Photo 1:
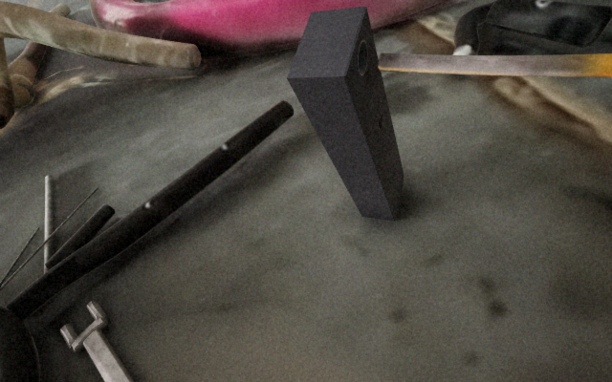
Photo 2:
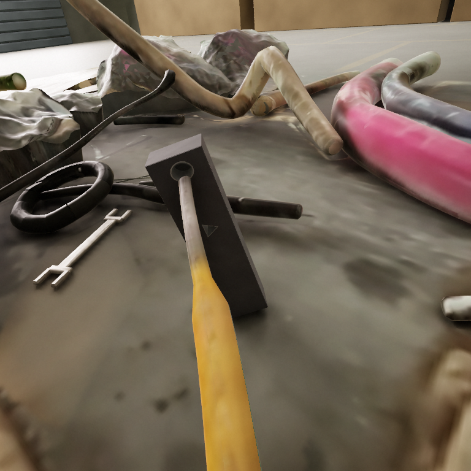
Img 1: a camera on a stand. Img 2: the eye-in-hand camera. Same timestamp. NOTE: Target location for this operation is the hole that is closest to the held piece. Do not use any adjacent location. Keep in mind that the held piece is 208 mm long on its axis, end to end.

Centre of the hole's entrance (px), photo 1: (363, 57)
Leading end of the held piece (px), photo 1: (377, 61)
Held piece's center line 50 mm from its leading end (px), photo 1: (585, 71)
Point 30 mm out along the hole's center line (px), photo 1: (483, 51)
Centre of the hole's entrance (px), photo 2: (182, 171)
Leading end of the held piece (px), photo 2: (184, 179)
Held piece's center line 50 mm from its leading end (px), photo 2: (199, 273)
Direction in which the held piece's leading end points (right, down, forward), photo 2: [-0.20, -0.67, 0.72]
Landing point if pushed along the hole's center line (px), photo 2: (184, 175)
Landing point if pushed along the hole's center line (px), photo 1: (364, 62)

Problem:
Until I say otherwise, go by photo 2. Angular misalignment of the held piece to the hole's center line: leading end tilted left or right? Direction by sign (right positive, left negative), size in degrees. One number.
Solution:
-7.8

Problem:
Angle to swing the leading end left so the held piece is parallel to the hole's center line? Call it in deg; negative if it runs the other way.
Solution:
-7.8

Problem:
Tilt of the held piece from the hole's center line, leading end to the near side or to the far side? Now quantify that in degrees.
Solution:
Near side, 7.5°

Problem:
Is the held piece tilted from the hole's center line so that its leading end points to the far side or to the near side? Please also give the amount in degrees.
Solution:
Near side, 7.5°

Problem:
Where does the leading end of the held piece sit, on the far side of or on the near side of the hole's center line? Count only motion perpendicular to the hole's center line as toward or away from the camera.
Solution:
Far side
